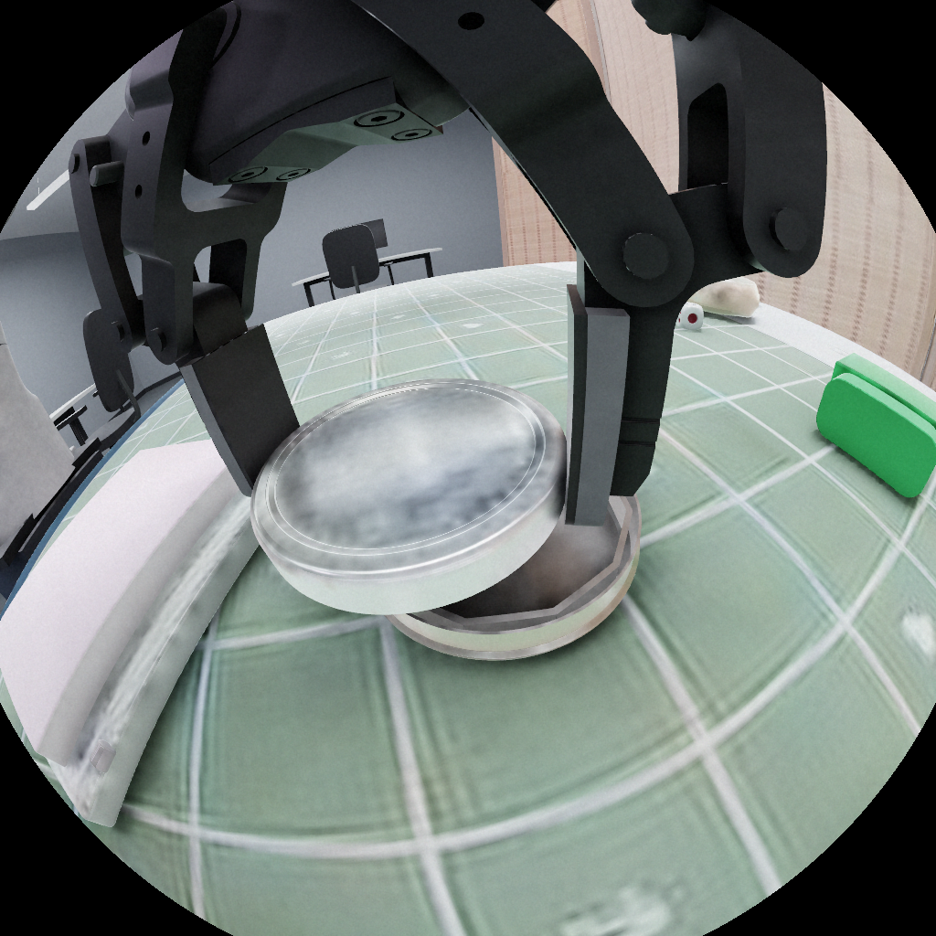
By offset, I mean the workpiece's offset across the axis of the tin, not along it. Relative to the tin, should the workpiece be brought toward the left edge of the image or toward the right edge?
It should be brought toward the right edge.

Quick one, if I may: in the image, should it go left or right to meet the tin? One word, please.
right

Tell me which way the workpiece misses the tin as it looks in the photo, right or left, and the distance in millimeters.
Left, 17.6 millimeters

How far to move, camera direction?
4.5 mm toward the camera.
